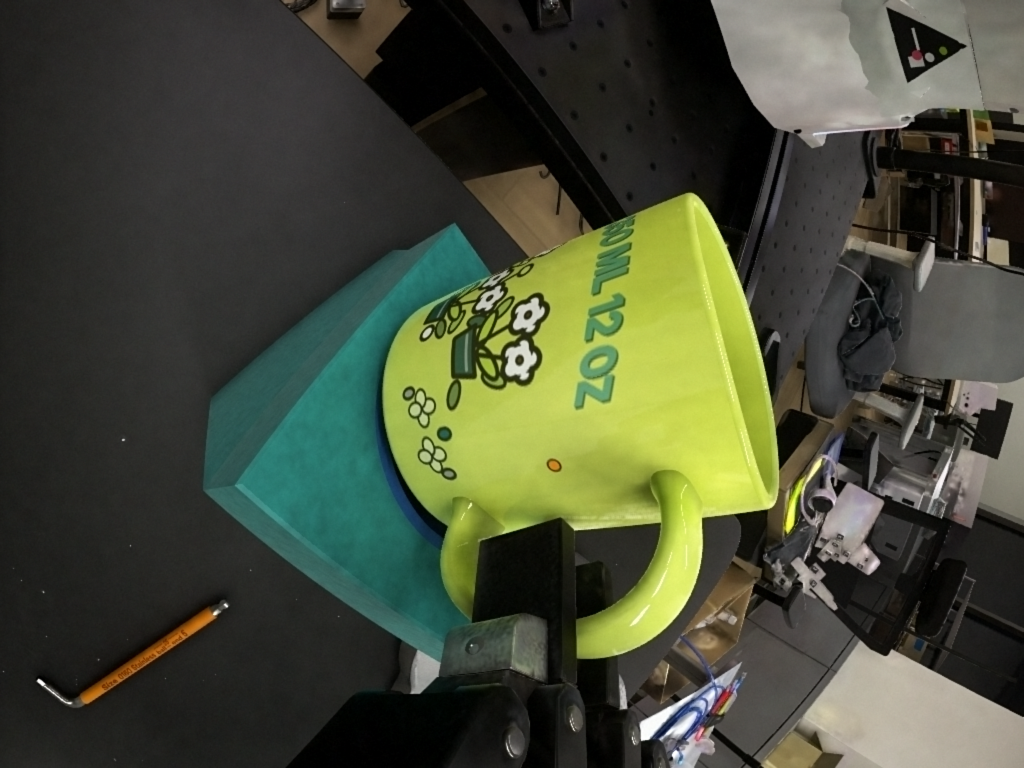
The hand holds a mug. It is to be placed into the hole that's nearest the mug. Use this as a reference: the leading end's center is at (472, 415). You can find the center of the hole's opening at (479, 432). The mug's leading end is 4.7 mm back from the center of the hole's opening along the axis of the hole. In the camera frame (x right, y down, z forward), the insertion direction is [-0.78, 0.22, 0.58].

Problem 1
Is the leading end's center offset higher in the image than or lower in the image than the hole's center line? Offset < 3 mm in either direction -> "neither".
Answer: Higher
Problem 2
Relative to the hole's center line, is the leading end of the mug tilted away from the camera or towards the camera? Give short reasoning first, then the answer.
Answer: If it were straight, the mug would be seen about 49° from end-on
It's seen about 51° from end-on
Its tail end leans 51 - 49 = 2° away from the camera, so its leading end points towards the camera
Answer: Towards
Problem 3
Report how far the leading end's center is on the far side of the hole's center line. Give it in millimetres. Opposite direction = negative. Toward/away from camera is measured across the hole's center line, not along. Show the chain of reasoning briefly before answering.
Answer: Leading end at (472, 415), hole at (479, 432)
Gap along the axis ≈ 4.7 mm
Pushed straight in, it lands at (462, 418)
Its miss has a component of 13.3 px towards the camera
Scale that way ≈ 1.8 px/mm
Offset = 13.3 / 1.8 = 7.4 mm
Answer: -7.4
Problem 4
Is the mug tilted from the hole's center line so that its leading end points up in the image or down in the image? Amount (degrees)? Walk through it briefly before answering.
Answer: Leading end at (472, 415)
50 mm back along its center line: (598, 384)
If it were straight, that would be at (596, 384)
The difference has a component of 0.4 px up in the image
At about 3.35 px/mm, that's 0.4 / 3.35 = 0.1 mm
Its tail end leans asin(0.1 / 50) = 0° that way
Answer: 0°
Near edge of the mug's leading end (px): (383, 433)
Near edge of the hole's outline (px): (390, 454)
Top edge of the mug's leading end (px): (446, 303)
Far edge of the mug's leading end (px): (532, 403)
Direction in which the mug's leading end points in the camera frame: [-0.80, 0.23, 0.55]
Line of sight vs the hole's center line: 49°
